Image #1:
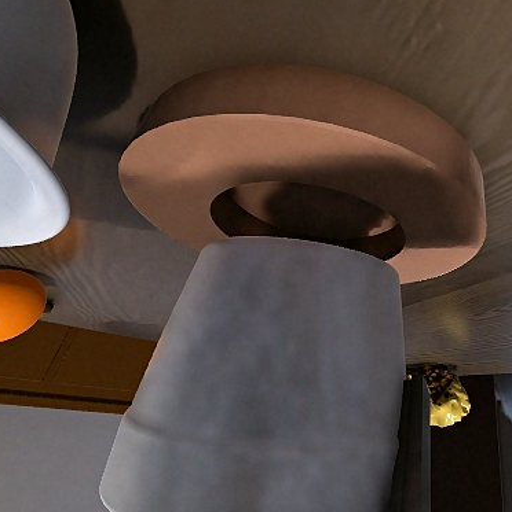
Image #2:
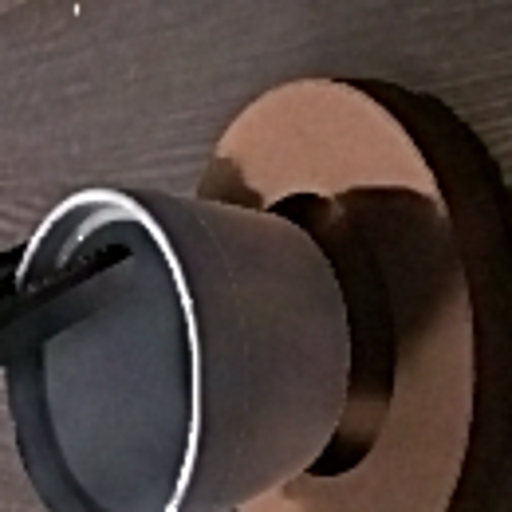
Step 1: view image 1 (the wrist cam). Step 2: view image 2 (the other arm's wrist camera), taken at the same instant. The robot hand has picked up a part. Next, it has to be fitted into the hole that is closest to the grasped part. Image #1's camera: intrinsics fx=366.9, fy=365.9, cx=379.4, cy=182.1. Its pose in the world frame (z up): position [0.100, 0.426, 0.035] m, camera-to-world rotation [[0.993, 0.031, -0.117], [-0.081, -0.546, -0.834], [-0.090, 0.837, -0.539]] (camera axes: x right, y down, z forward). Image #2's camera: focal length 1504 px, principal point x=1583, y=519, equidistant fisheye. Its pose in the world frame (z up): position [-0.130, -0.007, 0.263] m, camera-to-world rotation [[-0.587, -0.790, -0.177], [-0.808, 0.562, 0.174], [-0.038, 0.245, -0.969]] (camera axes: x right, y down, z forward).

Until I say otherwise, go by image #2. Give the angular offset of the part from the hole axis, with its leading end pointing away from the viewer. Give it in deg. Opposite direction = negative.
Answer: 7.6

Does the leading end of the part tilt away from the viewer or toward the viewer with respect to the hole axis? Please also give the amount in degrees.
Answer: Away, 7.6 degrees

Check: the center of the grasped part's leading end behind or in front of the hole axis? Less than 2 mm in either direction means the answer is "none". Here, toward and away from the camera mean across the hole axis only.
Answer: Behind

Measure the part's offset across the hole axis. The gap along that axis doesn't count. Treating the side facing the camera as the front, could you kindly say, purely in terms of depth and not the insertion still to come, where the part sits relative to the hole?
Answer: Behind it

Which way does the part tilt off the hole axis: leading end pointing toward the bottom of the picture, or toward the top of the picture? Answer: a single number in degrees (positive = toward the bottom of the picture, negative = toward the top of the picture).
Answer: 3.3

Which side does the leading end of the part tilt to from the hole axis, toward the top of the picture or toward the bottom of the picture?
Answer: Down
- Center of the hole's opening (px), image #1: x=310, y=233
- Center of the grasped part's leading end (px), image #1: x=305, y=261
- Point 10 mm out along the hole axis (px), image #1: x=305, y=257
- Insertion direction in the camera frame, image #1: [0.09, -0.84, 0.54]
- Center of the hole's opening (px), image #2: x=308, y=336
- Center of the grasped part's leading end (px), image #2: x=265, y=348
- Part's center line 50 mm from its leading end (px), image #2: x=138, y=367
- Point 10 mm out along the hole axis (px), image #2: x=282, y=342
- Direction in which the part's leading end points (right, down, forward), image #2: [-0.09, -0.18, 0.98]
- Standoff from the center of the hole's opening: 13.3 mm
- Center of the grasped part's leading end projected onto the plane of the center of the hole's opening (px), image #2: x=299, y=340
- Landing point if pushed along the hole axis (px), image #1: x=312, y=229

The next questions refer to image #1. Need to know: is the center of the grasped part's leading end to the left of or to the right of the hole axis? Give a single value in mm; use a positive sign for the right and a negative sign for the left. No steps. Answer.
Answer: 0.4
